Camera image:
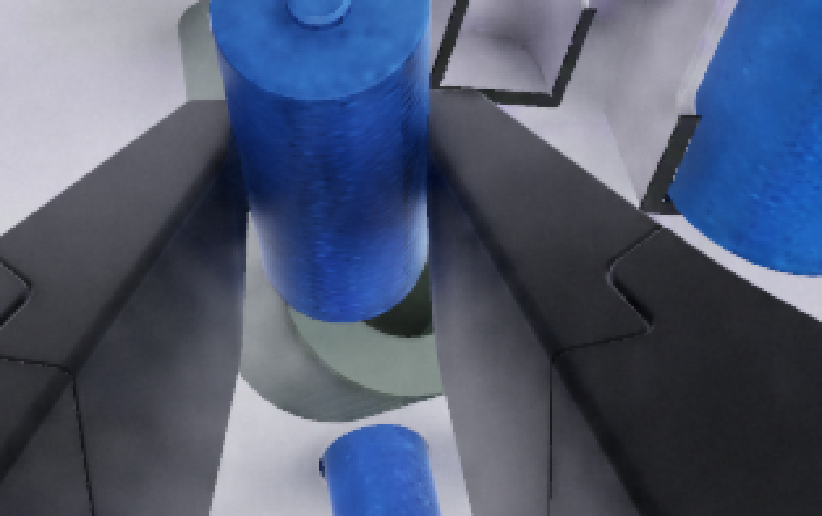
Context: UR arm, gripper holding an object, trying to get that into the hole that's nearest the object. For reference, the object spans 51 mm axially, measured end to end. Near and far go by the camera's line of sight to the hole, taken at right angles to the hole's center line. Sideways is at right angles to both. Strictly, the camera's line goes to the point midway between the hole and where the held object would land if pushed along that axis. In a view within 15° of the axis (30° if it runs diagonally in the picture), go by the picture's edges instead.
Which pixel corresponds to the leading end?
(343, 245)
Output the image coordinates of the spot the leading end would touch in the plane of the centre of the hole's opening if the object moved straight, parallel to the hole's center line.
(276, 286)
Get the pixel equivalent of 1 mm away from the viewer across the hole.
9.3
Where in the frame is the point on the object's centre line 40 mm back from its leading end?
(321, 59)
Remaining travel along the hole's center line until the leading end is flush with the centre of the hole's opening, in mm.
24.5 mm
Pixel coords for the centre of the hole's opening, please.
(406, 259)
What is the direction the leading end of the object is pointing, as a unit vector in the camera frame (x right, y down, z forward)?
[0.06, 0.45, 0.89]
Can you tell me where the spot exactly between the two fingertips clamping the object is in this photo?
(349, 132)
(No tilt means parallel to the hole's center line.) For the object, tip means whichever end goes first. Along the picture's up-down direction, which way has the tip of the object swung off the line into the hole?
Downward
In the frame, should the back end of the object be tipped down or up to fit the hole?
down
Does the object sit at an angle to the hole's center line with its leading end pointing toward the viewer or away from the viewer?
away
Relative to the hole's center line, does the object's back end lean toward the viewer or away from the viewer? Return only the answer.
toward
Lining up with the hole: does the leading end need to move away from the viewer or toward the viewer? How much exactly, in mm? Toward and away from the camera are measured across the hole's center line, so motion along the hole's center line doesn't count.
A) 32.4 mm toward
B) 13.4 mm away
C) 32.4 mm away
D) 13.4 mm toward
B
